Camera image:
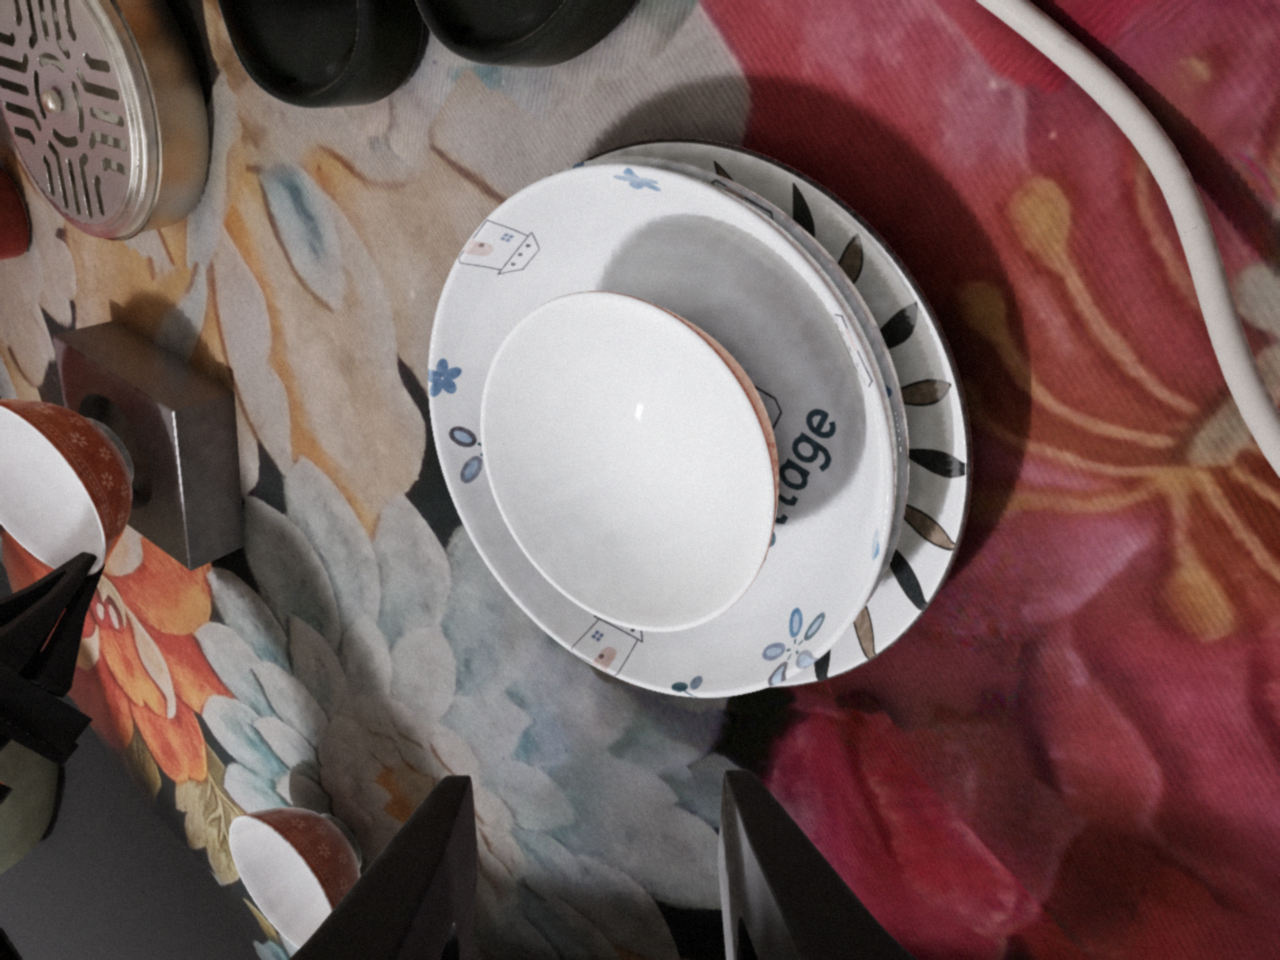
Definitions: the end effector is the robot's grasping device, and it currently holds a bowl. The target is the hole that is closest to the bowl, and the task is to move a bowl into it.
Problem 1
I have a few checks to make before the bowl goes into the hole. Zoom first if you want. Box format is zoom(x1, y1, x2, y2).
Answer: zoom(0, 300, 260, 560)
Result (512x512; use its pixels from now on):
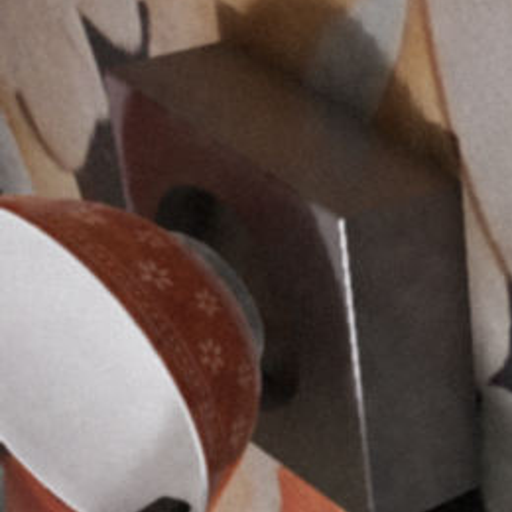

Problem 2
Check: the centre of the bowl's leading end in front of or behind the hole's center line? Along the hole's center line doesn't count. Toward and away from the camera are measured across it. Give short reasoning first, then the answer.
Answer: Leading end at (207, 300), hole at (225, 300)
Gap along the axis ≈ 6.4 mm
Pushed straight in, it lands at (228, 293)
Its miss has a component of 5.4 px toward the viewer
Scale that way ≈ 1.45 px/mm
Offset = 5.4 / 1.45 = 3.7 mm
Final answer: in front

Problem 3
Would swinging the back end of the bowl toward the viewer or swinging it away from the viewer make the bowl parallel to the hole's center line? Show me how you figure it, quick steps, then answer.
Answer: If it were straight, the bowl would be seen about 67° from end-on
It's seen about 63° from end-on
Its back end leans 67 - 63 = 4° toward the viewer, so its leading end points away from the viewer
Final answer: away

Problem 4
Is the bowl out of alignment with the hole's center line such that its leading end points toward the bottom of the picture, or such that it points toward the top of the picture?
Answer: up

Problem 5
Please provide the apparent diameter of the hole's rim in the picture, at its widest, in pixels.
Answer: 248

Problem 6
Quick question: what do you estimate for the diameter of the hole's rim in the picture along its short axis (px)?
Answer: 106

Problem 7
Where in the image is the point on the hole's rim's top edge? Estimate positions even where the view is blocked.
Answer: (173, 186)

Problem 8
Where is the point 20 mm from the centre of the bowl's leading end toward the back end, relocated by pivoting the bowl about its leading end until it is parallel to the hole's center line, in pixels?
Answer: (140, 322)
